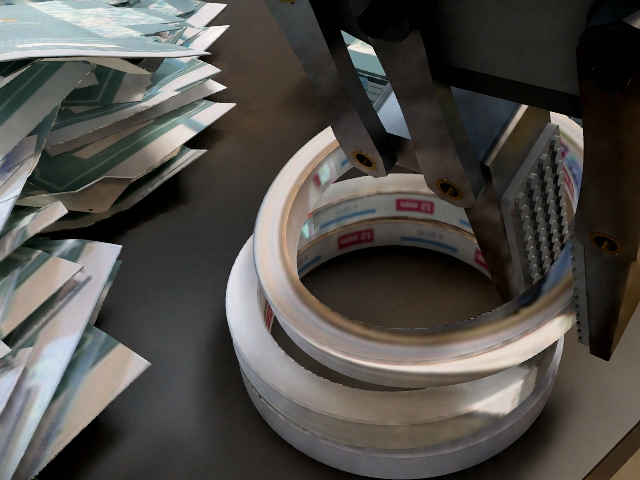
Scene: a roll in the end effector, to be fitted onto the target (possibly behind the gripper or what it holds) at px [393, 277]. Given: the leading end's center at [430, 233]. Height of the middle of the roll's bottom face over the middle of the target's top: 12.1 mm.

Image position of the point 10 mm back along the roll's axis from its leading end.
[425, 209]
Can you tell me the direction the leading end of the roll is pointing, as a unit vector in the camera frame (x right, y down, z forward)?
[0.24, 0.63, 0.74]
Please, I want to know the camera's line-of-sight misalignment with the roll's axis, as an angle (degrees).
41°
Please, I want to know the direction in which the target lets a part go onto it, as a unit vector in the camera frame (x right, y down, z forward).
[0.07, 0.72, 0.69]
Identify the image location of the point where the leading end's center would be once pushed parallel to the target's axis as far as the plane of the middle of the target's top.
[428, 264]
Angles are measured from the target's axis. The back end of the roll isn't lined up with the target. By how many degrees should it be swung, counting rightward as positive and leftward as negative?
+9°
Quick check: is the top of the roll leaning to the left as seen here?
Yes.
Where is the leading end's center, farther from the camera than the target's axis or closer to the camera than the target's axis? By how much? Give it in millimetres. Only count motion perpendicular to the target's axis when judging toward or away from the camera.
Farther, 6 mm
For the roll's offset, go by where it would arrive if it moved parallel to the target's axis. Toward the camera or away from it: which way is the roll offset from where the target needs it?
Away
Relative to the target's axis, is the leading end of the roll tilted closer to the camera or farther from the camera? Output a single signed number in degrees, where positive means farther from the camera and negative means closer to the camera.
6
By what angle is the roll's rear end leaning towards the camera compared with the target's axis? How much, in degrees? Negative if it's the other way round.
6
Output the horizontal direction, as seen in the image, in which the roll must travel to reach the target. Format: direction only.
left
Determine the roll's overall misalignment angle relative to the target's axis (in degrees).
11°
